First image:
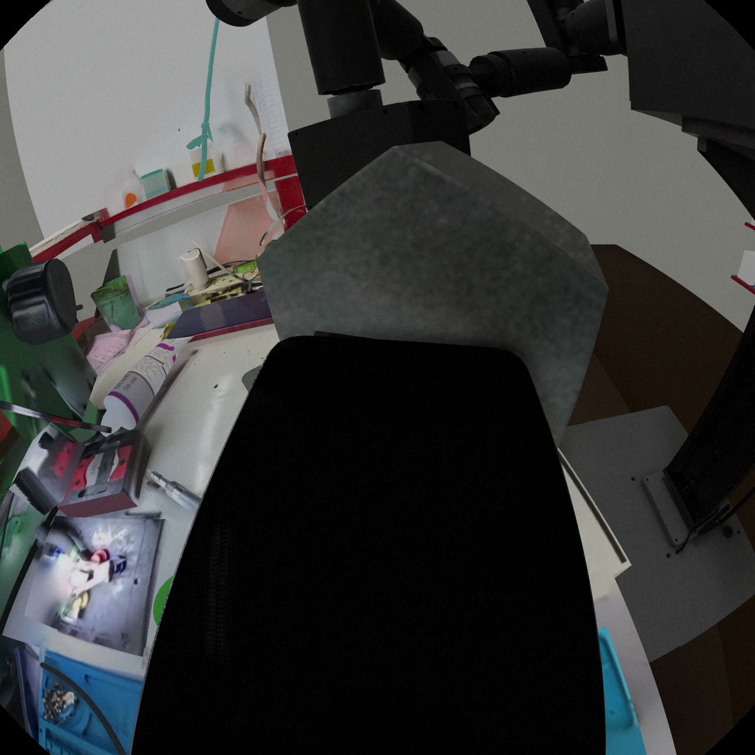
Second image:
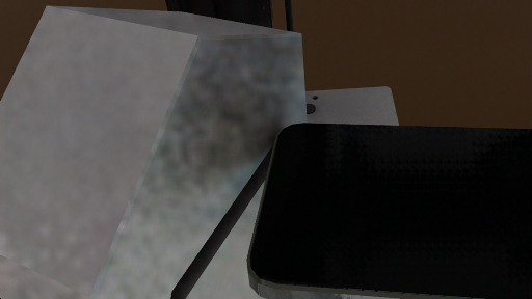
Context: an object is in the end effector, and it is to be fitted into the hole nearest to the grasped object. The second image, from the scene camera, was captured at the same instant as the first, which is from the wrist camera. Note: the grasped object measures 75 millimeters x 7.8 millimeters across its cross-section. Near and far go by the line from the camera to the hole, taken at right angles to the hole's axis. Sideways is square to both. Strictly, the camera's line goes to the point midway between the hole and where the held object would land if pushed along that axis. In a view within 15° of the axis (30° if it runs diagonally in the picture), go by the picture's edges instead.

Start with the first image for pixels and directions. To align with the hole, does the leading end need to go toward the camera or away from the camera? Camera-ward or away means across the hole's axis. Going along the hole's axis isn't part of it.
away

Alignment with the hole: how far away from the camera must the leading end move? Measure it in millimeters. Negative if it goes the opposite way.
10

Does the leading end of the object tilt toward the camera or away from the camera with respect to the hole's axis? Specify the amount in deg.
away, 8.5 degrees

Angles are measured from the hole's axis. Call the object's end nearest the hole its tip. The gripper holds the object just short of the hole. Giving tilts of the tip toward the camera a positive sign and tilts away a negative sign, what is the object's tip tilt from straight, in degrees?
-8.5°

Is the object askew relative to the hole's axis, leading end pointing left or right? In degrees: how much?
left, 17.1 degrees

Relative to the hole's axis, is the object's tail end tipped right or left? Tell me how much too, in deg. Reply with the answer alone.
right, 17.1 degrees

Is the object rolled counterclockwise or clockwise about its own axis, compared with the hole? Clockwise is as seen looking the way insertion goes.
clockwise

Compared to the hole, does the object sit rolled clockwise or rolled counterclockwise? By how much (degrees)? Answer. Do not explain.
clockwise, 7.7 degrees
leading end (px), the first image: (399, 348)
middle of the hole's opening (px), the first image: (410, 355)
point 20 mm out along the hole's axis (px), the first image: (388, 394)
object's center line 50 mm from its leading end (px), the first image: (391, 501)
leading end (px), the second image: (263, 195)
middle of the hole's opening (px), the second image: (237, 209)
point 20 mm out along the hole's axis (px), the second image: (291, 227)
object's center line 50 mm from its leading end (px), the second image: (428, 203)
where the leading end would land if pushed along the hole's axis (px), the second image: (234, 186)
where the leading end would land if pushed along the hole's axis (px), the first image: (411, 329)

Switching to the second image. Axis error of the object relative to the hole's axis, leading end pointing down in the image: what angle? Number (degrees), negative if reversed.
15.0

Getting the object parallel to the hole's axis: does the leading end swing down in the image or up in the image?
up

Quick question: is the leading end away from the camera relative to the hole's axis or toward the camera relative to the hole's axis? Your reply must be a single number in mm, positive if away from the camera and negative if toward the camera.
-8

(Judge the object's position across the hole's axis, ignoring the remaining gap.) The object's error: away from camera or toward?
Toward the camera.

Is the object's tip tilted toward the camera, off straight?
Yes.
